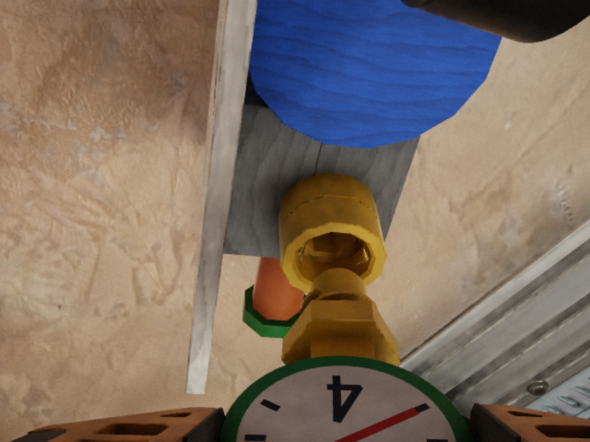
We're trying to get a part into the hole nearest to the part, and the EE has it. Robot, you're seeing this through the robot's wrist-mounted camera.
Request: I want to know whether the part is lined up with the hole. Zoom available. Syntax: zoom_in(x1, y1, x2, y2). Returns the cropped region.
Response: zoom_in(180, 92, 530, 442)
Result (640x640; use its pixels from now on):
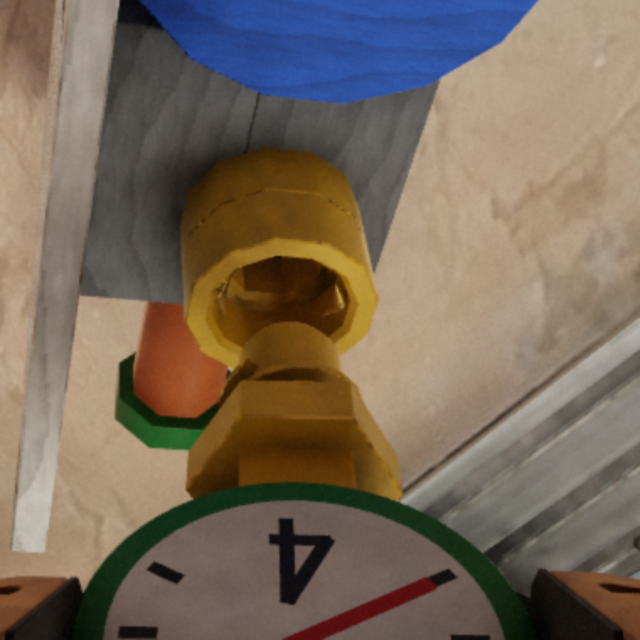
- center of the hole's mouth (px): [281, 311]
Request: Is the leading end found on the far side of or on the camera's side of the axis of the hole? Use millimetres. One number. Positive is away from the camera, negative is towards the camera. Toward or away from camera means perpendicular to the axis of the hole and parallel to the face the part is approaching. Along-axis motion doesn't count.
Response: -1.8
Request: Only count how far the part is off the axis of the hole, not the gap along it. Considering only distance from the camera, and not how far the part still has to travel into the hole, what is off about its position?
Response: It is too close to the camera
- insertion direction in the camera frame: [-0.05, -0.66, 0.75]
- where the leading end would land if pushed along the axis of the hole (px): [281, 303]
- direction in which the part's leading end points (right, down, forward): [0.03, -0.50, 0.87]
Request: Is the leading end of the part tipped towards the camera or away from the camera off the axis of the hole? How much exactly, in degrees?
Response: away, 12°
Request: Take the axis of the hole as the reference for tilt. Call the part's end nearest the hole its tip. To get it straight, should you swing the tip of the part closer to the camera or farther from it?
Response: closer
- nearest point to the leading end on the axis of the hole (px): [289, 366]
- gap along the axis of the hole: 11.5 mm
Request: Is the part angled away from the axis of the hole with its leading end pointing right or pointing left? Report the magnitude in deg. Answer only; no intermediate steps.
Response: right, 3°
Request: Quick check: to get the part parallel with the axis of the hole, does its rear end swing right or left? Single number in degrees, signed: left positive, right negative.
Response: -3
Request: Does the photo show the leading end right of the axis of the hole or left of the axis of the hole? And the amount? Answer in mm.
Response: right, 0.2 mm
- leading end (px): [289, 358]
